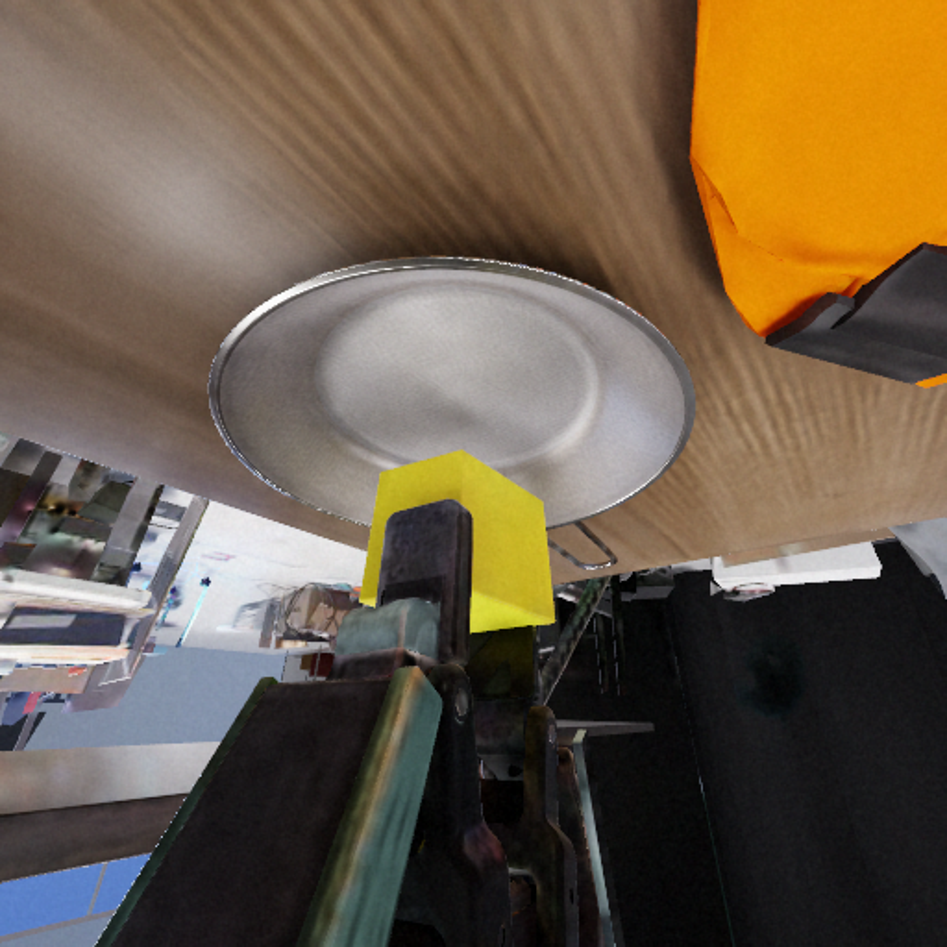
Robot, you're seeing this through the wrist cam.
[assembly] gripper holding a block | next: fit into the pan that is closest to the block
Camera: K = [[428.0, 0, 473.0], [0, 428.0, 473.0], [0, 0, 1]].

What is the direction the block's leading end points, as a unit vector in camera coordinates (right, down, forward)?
[0.01, -0.81, 0.58]
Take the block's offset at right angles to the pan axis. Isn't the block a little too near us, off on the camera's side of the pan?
No
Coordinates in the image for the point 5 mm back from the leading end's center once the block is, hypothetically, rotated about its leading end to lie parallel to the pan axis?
(465, 501)
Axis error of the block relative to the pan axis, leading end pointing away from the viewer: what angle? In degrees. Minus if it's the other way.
6
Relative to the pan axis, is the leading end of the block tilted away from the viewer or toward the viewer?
Away
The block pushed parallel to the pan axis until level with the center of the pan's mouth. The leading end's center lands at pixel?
(465, 470)
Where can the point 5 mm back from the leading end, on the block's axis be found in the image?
(465, 500)
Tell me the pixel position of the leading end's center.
(465, 487)
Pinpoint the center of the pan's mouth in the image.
(454, 459)
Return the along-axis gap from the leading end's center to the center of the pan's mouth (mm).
6 mm
